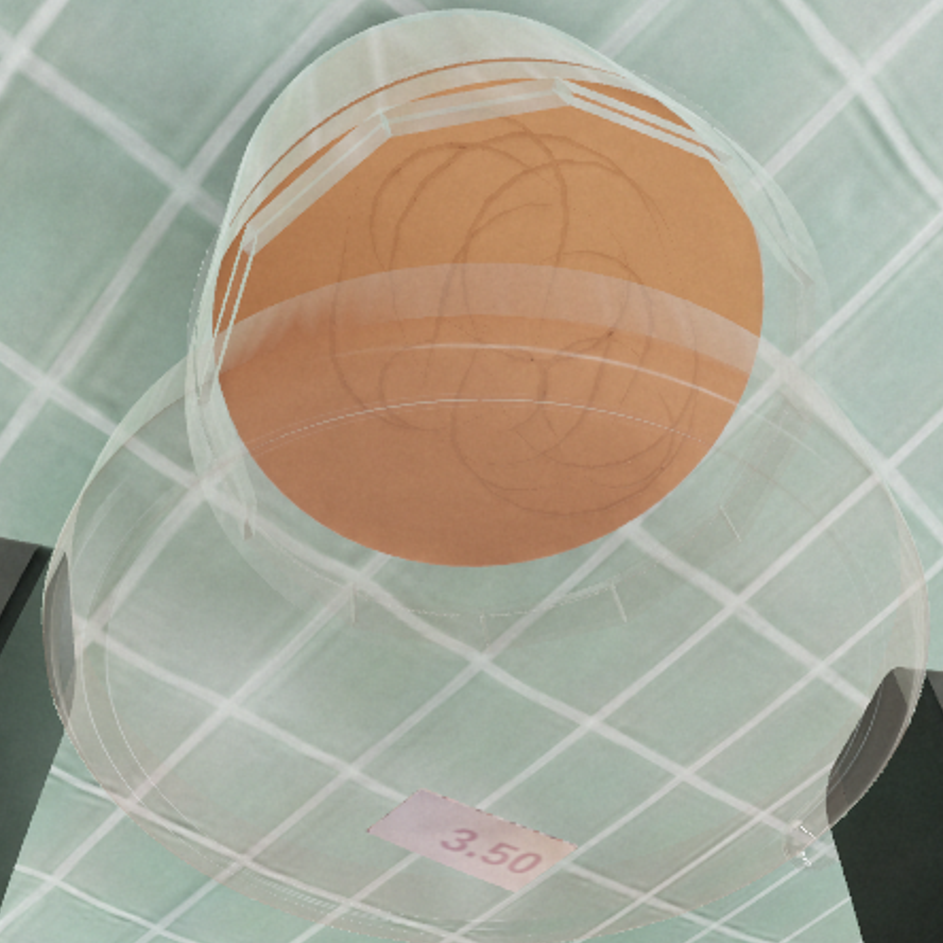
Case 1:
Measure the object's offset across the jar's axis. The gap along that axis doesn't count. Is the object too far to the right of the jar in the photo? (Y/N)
N

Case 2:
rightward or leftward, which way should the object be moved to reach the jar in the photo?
rightward

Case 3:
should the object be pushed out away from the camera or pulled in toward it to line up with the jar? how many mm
pulled in toward the camera, 7.5 mm

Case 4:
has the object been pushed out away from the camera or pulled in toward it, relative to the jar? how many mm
pushed out away from the camera, 7.5 mm

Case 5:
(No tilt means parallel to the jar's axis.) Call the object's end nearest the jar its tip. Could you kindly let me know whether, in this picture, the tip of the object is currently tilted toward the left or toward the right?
The tip is tilted toward the right.
